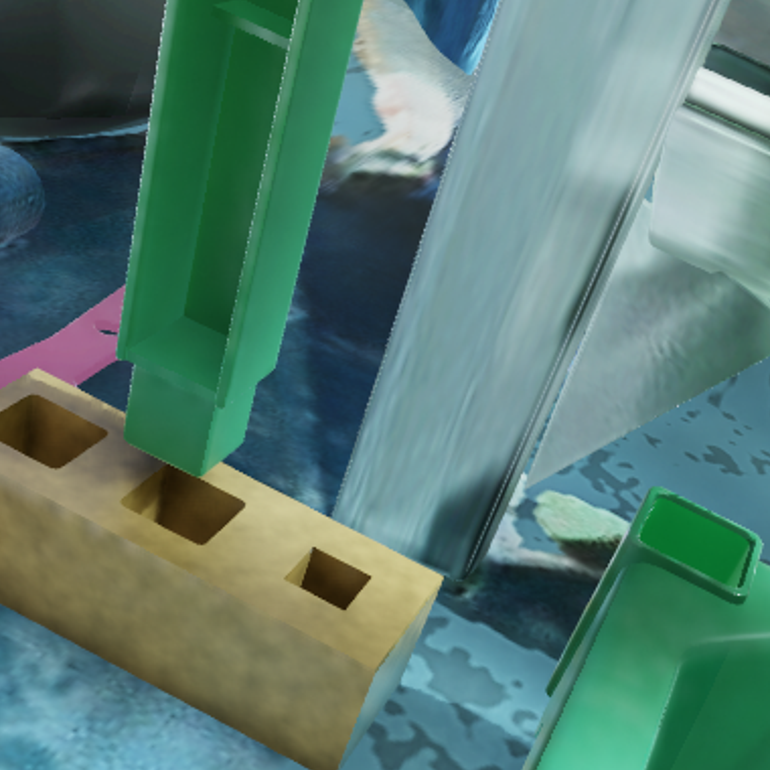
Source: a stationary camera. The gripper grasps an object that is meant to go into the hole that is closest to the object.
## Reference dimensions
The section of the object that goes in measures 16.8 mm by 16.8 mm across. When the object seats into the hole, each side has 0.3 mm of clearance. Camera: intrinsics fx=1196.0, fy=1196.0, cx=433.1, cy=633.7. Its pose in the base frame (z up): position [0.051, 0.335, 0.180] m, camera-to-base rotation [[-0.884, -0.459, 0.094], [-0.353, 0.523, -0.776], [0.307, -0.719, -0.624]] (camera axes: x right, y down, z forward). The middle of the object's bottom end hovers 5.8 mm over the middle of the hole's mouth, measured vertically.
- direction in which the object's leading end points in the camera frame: [-0.29, 0.72, 0.63]
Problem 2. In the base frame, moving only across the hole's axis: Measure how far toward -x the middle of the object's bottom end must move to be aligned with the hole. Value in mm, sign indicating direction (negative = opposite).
6.3
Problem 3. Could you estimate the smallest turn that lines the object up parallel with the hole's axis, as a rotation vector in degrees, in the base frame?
[0, -1, 0]
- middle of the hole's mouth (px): (184, 503)
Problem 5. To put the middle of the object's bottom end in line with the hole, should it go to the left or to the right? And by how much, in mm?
right, 2.5 mm
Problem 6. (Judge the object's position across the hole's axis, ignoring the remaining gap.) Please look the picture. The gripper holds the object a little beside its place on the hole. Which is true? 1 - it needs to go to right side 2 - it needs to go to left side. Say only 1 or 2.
1
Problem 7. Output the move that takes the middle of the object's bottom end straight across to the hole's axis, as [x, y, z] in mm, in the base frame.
[-6.3, 8.1, 0.0]
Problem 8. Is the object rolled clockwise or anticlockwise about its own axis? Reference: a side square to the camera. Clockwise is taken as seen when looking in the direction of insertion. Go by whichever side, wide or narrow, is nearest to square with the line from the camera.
clockwise
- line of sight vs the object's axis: 56°
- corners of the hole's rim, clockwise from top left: (116, 502), (168, 462), (249, 503), (202, 547)
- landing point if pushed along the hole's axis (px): (177, 469)
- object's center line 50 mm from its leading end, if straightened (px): (239, 184)
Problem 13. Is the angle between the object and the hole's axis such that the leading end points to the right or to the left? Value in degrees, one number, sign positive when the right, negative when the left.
1
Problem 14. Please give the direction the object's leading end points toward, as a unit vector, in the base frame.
[-0.02, -0.01, -1.00]
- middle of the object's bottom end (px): (183, 443)
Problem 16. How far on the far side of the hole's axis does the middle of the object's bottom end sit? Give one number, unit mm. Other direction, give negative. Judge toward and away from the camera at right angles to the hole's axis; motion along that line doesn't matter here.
9.9
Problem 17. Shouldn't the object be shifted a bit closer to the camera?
Yes
